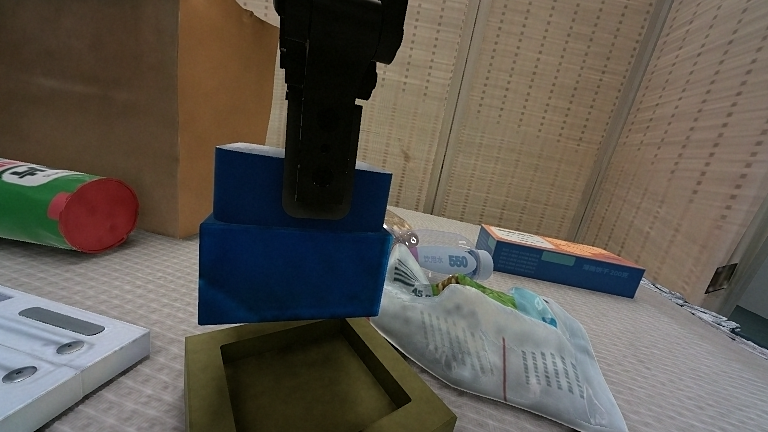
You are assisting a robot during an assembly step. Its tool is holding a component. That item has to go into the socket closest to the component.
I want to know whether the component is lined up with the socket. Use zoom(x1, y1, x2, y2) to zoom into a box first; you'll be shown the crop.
zoom(80, 2, 510, 432)
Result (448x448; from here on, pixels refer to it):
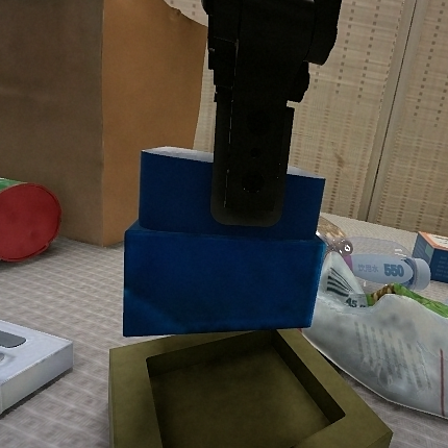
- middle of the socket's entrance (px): x=242, y=385
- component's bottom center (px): x=224, y=288
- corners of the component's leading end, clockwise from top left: x=159, y=258, x=279, y=262, x=311, y=327, x=121, y=337
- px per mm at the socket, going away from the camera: 1.9
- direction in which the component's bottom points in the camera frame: [-0.17, 0.96, 0.23]
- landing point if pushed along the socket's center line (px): x=216, y=353
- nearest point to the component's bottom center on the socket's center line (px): x=253, y=314
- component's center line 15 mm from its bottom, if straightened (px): x=228, y=258
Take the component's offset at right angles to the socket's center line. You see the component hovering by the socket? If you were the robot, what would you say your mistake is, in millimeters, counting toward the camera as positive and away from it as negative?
-19.6 mm
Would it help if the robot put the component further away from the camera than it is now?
No
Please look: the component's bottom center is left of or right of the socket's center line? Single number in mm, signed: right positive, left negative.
-13.2
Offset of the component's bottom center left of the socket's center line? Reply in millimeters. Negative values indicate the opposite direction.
13.2
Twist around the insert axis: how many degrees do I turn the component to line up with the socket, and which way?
18°, counterclockwise
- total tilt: 1°
